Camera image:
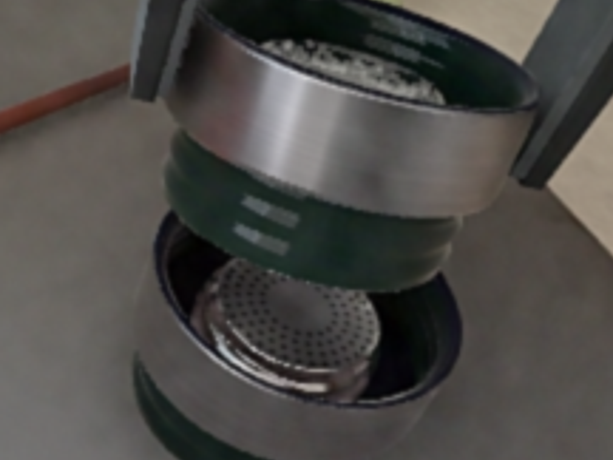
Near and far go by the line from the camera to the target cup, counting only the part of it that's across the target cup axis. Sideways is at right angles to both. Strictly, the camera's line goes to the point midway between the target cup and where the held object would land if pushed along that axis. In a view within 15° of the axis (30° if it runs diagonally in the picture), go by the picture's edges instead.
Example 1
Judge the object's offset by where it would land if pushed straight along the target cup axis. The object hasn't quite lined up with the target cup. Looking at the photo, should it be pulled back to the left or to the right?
It should be pulled back to the right.
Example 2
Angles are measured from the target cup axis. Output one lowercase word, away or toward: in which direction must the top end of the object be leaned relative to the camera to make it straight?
toward
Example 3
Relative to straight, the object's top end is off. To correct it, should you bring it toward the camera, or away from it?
toward
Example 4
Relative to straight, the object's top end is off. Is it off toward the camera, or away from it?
away
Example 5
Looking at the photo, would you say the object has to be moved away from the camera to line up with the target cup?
No
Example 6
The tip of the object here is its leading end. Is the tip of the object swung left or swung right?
It's swung right.
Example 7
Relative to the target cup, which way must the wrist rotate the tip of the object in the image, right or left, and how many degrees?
Left, 5 degrees
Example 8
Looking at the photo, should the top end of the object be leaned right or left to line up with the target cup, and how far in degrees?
Right, 5°
